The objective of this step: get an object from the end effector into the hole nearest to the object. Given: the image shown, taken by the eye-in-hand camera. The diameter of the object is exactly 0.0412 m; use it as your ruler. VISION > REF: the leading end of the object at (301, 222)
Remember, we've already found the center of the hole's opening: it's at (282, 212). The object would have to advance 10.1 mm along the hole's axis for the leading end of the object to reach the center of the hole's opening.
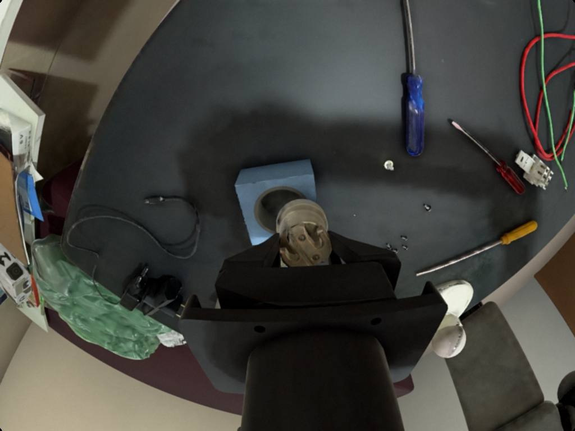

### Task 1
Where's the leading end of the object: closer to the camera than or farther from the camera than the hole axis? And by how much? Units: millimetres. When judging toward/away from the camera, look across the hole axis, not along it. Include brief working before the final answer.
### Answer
Leading end at (301, 222), hole at (282, 212)
Gap along the axis ≈ 10.1 mm
Pushed straight in, it lands at (300, 215)
Its miss has a component of 4.4 px farther from the camera
Scale that way ≈ 1.0 px/mm
Offset = 4.4 / 1.0 = 4.4 mm
=> 4.4 mm farther
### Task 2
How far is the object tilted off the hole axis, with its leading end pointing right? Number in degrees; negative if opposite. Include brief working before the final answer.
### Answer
Leading end at (301, 222)
30 mm back along its center line: (303, 240)
If it were straight, that would be at (303, 246)
The difference has a component of 0.0 px left
At about 1.41 px/mm, that's 0.0 / 1.41 = 0.0 mm
Its rear end leans asin(0.0 / 30) = 0° that way
=> 0
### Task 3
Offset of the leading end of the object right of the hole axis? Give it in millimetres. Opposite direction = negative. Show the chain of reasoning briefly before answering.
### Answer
Leading end at (301, 222), hole at (282, 212)
Gap along the axis ≈ 10.1 mm
Pushed straight in, it lands at (300, 215)
Its miss has a component of 18.2 px right
Scale that way ≈ 1.19 px/mm
Offset = 18.2 / 1.19 = 15.3 mm
=> 15.3
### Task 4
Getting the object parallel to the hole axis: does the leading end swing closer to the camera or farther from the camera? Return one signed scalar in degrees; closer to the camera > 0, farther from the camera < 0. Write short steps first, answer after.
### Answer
Leading end at (301, 222)
30 mm back along its center line: (303, 240)
If it were straight, that would be at (303, 246)
The difference has a component of 5.1 px closer to the camera
At about 1.09 px/mm, that's 5.1 / 1.09 = 4.7 mm
Its rear end leans asin(4.7 / 30) = 9° that way, so its leading end points farther from the camera
=> 9
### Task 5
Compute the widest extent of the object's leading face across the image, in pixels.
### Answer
50
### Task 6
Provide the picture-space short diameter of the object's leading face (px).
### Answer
45
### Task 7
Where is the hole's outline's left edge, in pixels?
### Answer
(257, 213)
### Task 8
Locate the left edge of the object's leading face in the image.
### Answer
(276, 223)
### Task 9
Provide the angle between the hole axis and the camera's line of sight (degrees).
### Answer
32
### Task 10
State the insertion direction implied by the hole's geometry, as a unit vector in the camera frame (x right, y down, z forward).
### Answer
[-0.01, -0.54, 0.84]
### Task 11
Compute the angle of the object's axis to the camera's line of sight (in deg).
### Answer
26
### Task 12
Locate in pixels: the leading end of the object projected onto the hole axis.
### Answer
(282, 218)
